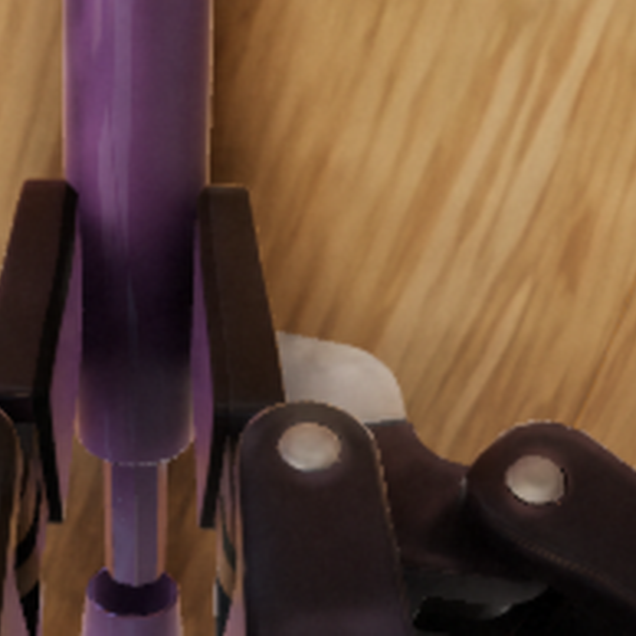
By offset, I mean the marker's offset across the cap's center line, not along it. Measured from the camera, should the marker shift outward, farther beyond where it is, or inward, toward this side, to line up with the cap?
Outward
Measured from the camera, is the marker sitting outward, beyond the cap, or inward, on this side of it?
Inward
